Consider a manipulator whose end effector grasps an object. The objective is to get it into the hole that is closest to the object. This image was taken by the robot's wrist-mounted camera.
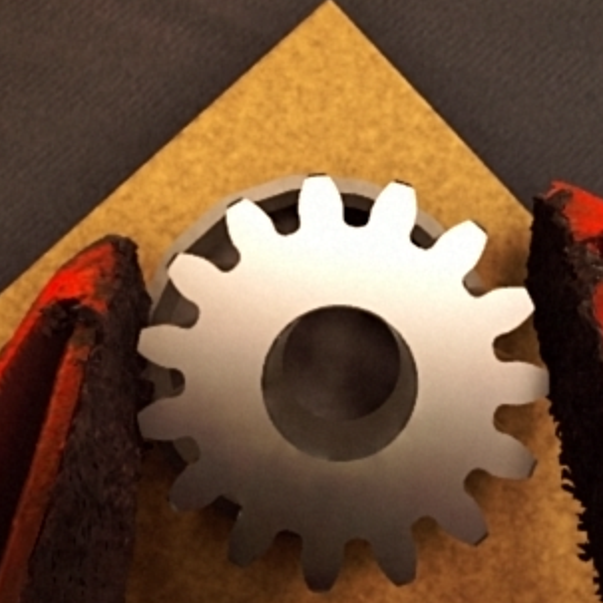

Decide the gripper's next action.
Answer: Move the object 3.5 mm left and 0.8 mm up in the image. Then push it straight in.
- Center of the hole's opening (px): (314, 354)
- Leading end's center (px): (341, 361)
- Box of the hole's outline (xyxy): [150, 189, 481, 521]
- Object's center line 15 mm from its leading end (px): (340, 373)
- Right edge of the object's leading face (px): (508, 362)
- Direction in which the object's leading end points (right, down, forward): [0.05, 0.01, 1.00]
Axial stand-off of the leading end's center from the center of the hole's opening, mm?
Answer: Unclear from nearly end-on: probably 0 to 7 mm. A side view would settle it.
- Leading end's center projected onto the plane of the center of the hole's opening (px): (341, 360)
